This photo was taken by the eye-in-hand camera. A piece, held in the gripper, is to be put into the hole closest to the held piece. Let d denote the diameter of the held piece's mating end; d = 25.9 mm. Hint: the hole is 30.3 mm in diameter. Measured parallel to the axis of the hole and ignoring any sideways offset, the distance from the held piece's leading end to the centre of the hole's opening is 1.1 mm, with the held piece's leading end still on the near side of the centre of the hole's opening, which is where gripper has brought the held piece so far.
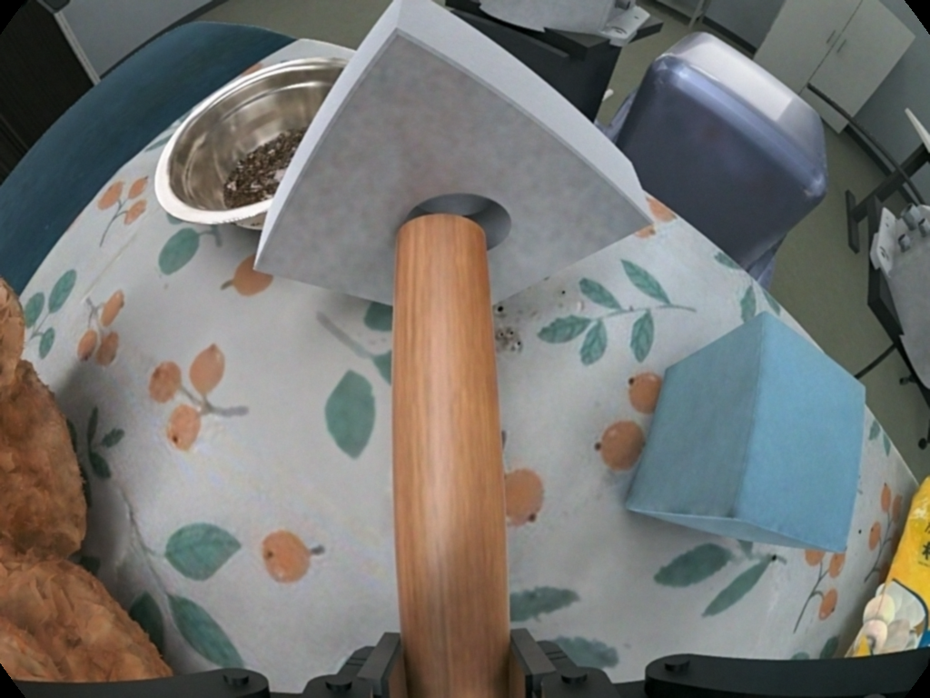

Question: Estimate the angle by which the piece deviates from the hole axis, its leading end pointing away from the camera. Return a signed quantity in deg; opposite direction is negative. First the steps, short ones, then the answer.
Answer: If it were straight, the piece would be seen about 54° from end-on
It's seen about 58° from end-on
Its rear end leans 58 - 54 = 4° away from the camera, so its leading end points toward the camera
=> -4
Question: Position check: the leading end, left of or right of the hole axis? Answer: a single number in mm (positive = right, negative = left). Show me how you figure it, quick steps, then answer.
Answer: Leading end at x=441, y=238, hole at x=457, y=228
Gap along the axis ≈ 1.1 mm
Pushed straight in, it lands at x=440, y=235
Its miss has a component of 17.2 px left
Scale that way ≈ 3.51 px/mm
Offset = 17.2 / 3.51 = 4.9 mm
=> -4.9
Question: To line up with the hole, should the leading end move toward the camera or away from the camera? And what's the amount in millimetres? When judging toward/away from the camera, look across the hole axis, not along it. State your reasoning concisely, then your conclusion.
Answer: Leading end at x=441, y=238, hole at x=457, y=228
Gap along the axis ≈ 1.1 mm
Pushed straight in, it lands at x=440, y=235
Its miss has a component of 6.1 px away from the camera
Scale that way ≈ 2.06 px/mm
Offset = 6.1 / 2.06 = 3.0 mm
=> 3.0 mm toward
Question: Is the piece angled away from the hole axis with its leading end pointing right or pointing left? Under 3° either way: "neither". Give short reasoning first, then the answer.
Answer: Leading end at x=441, y=238
50 mm back along its center line: x=444, y=415
If it were straight, that would be at x=446, y=413
The difference has a component of 2.6 px left
At about 4.11 px/mm, that's 2.6 / 4.11 = 0.6 mm
Its rear end leans asin(0.6 / 50) = 1° that way, so its leading end points right
=> neither
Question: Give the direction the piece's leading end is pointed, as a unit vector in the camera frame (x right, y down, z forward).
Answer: [-0.04, -0.97, 0.26]
